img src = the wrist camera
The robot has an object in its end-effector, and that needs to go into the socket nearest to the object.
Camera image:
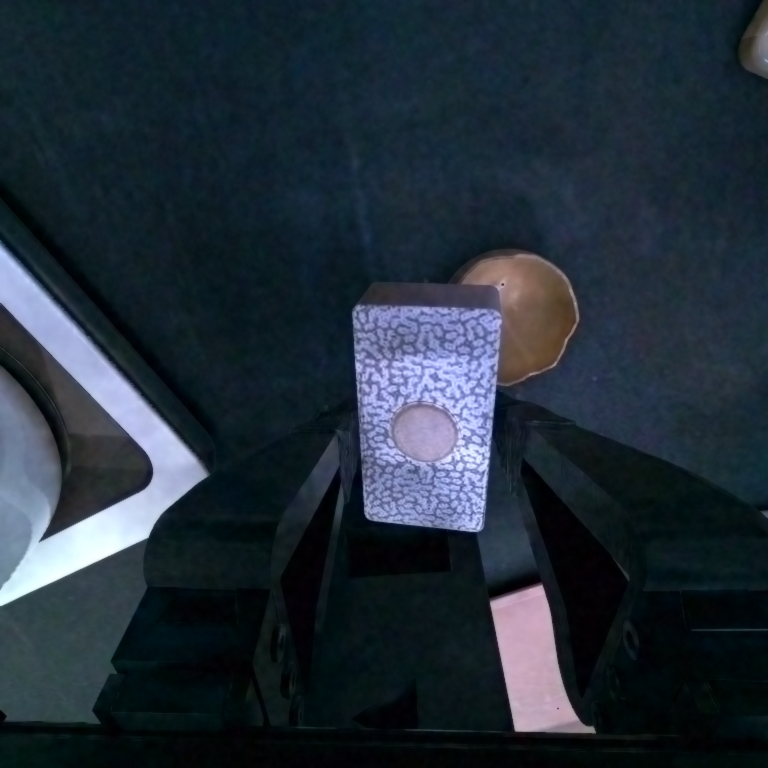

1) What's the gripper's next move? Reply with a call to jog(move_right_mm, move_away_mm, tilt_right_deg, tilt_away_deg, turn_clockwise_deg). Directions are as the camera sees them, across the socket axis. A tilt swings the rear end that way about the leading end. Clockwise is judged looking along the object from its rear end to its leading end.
jog(-12.0, 1.8, -5, 0, -9)

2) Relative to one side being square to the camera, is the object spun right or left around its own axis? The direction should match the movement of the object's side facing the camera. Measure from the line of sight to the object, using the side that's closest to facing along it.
left

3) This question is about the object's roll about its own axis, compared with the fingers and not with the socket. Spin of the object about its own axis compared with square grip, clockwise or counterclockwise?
clockwise

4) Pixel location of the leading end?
[426, 504]

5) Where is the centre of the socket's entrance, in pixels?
[395, 548]

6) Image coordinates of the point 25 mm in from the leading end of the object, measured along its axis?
[427, 440]

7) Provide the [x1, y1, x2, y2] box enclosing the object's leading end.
[365, 478, 482, 534]

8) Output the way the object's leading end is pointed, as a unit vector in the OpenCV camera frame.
[0.02, 0.88, 0.47]

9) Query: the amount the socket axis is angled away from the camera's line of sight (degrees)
43

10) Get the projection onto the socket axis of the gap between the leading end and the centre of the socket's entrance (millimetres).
20

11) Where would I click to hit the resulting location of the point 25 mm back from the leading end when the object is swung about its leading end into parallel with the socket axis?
[419, 441]

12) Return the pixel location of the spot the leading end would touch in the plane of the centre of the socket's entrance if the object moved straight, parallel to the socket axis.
[430, 548]

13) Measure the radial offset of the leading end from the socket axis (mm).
12
